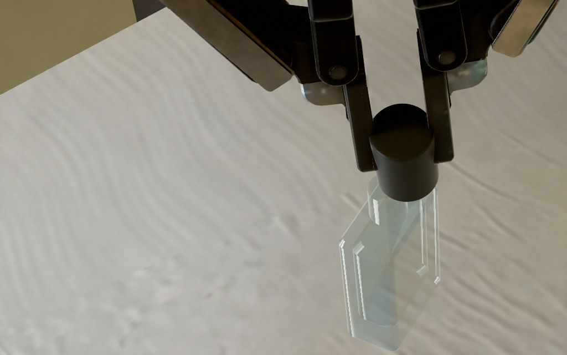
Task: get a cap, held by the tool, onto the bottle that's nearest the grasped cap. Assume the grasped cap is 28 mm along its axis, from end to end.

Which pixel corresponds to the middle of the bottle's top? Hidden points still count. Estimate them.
(386, 187)
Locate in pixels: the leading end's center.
(407, 174)
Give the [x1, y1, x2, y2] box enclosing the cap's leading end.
[376, 147, 438, 201]
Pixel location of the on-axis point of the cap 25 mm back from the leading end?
(401, 134)
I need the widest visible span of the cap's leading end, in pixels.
62 px
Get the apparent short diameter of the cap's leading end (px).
54 px
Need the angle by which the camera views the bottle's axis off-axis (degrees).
43°
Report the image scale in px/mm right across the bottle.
3.2
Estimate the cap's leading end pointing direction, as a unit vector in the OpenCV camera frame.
[0.15, 0.46, 0.87]
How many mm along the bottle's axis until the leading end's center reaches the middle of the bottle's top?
6.7 mm
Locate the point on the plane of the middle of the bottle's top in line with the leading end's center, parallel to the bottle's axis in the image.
(408, 188)
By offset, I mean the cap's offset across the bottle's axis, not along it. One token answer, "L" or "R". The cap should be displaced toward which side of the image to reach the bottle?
L
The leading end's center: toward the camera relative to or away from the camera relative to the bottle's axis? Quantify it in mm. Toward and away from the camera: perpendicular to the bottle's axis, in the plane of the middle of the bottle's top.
toward, 1.1 mm
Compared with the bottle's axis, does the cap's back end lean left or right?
left
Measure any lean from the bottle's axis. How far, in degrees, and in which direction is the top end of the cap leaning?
3° to the left
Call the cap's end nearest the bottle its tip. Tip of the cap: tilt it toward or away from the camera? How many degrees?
Toward, 15°
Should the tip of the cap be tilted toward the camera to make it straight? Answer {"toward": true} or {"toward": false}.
{"toward": true}
